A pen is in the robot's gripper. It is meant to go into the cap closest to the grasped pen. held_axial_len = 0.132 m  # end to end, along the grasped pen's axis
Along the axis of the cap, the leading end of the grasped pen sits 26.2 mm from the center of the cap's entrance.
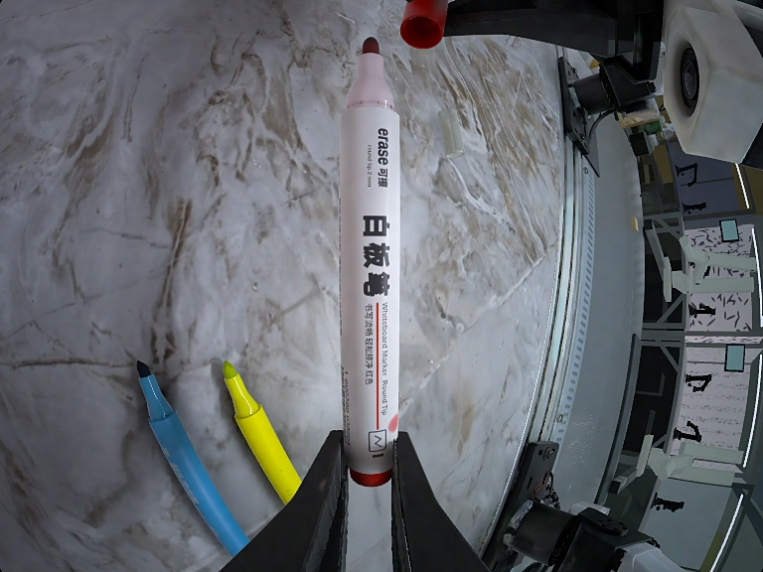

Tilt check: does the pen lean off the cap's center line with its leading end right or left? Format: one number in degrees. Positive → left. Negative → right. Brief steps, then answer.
Leading end at (370, 37)
50 mm back along its center line: (369, 203)
If it were straight, that would be at (323, 167)
The difference has a component of 49.6 px right
At about 4.46 px/mm, that's 49.6 / 4.46 = 11.1 mm
Its rear end leans asin(11.1 / 50) = 13° that way, so its leading end points left
Answer: +13
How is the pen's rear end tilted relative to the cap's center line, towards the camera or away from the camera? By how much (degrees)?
23° away
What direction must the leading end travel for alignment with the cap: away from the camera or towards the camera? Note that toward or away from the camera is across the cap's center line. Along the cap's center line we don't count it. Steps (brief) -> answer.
Leading end at (370, 37), cap at (421, 32)
Gap along the axis ≈ 26.2 mm
Pushed straight in, it lands at (385, 3)
Its miss has a component of 18.9 px towards the camera
Scale that way ≈ 2.31 px/mm
Offset = 18.9 / 2.31 = 8.2 mm
Answer: away
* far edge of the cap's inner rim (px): (416, 46)
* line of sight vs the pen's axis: 55°
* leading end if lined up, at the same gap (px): (414, 70)
